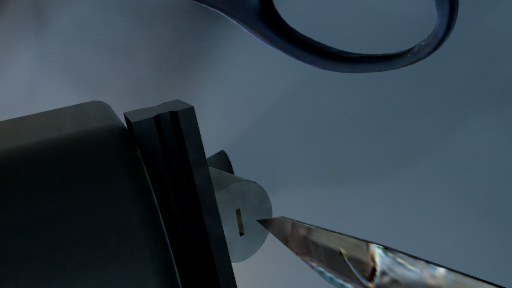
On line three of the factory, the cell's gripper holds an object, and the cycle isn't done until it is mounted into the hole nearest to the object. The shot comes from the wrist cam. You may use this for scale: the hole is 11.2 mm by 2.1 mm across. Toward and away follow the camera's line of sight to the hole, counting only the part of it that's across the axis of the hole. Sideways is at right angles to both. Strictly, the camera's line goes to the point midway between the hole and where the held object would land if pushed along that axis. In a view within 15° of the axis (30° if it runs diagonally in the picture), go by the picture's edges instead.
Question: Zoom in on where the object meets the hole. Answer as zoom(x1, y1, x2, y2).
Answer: zoom(180, 130, 330, 280)
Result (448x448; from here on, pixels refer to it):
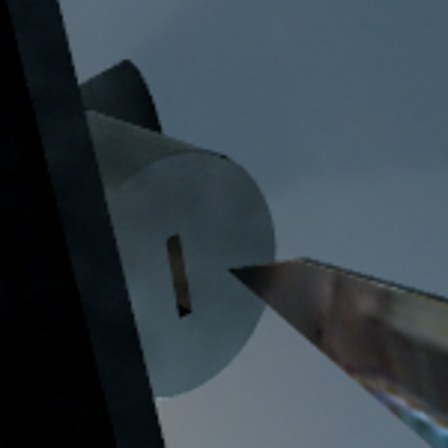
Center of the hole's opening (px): [179, 276]
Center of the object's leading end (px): [230, 268]
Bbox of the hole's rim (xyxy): [165, 232, 192, 319]
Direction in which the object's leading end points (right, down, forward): [-0.50, -0.10, 0.86]
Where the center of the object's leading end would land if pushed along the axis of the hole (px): [207, 258]

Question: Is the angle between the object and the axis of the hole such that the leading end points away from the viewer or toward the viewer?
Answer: Away

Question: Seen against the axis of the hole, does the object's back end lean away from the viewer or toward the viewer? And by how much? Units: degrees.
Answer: 9 degrees toward

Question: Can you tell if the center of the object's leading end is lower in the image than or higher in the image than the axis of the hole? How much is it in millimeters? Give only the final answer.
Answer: 3.5 mm higher

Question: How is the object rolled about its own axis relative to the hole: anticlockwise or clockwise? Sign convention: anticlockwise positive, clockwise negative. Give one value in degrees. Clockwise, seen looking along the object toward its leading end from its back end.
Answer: -14

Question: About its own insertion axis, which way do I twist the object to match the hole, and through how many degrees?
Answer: Counterclockwise, through 14 degrees.

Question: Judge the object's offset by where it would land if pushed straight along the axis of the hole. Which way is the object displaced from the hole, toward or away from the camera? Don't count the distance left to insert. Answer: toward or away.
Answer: away

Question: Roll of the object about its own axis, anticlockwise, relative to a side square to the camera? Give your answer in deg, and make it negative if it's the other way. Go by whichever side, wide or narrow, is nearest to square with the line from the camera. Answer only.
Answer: +26
